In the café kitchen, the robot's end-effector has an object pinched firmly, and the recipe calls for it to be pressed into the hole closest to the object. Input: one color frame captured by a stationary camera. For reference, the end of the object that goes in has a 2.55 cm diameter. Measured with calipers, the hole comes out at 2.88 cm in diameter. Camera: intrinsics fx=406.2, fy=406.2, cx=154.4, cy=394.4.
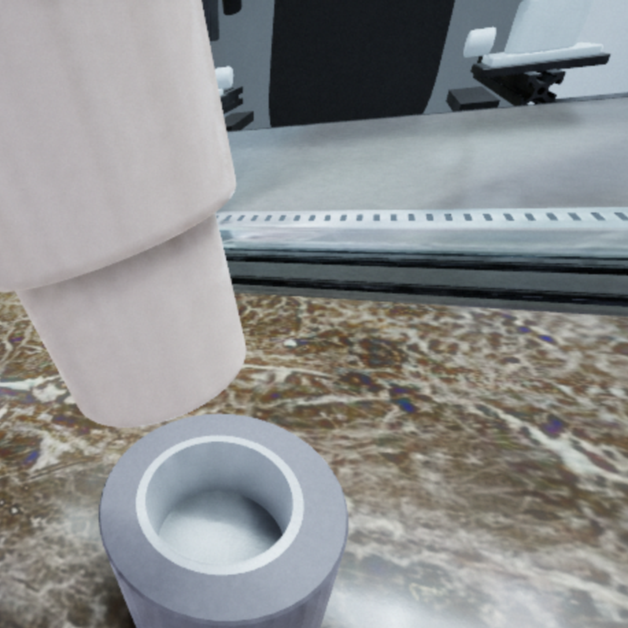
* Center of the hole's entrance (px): (216, 494)
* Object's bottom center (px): (160, 374)
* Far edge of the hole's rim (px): (209, 441)
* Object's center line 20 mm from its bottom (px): (108, 237)
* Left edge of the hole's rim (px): (145, 500)
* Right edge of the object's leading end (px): (246, 349)
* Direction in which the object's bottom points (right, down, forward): [0.32, 0.80, 0.51]
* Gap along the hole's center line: 32.5 mm
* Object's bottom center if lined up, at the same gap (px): (208, 360)
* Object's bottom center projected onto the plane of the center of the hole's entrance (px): (181, 506)
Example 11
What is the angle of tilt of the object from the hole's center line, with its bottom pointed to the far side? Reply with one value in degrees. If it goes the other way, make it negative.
-7
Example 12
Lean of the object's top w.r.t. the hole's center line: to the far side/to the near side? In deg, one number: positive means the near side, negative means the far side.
-7
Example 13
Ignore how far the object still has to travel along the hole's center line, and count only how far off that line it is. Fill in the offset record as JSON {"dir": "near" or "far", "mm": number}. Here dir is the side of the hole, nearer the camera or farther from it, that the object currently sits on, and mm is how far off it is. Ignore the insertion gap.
{"dir": "near", "mm": 2.0}
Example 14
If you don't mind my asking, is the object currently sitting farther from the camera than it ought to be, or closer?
closer
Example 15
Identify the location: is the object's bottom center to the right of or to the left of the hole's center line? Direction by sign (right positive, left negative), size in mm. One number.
-7.2
